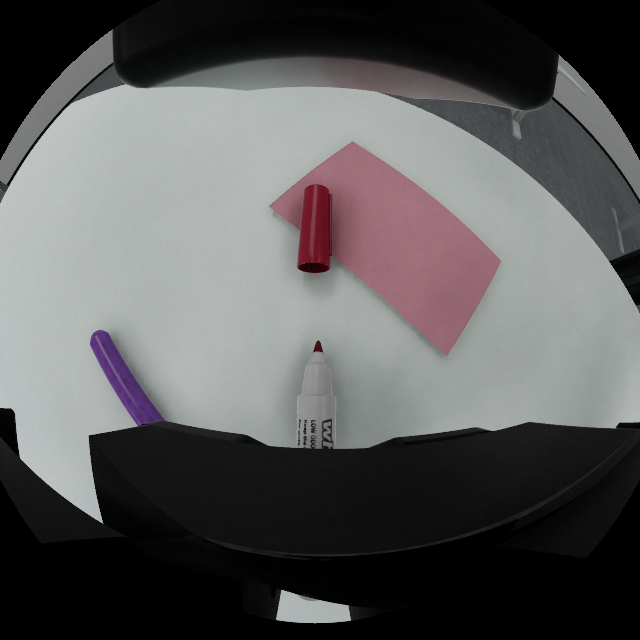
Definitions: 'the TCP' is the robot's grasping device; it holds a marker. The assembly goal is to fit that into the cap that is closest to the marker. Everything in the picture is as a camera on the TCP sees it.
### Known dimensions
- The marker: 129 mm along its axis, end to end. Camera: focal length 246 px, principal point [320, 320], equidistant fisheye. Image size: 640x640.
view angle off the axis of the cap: 70°

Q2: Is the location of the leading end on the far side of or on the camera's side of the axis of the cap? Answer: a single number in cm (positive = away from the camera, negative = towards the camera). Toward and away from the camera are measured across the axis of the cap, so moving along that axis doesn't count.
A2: 0.2
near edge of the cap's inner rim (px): [313, 262]

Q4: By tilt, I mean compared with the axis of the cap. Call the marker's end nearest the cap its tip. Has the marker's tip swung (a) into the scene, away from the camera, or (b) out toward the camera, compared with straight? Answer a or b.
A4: a

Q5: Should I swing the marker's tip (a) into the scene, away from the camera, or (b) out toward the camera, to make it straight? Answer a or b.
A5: b
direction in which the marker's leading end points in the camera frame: [0.02, -0.93, 0.36]

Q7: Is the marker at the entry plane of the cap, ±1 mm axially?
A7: no
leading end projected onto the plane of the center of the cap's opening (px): [320, 269]
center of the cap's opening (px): [313, 268]
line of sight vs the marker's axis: 74°

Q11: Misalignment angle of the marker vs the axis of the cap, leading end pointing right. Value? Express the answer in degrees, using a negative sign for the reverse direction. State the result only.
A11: 0
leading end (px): [318, 339]
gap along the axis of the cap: 3.3 cm
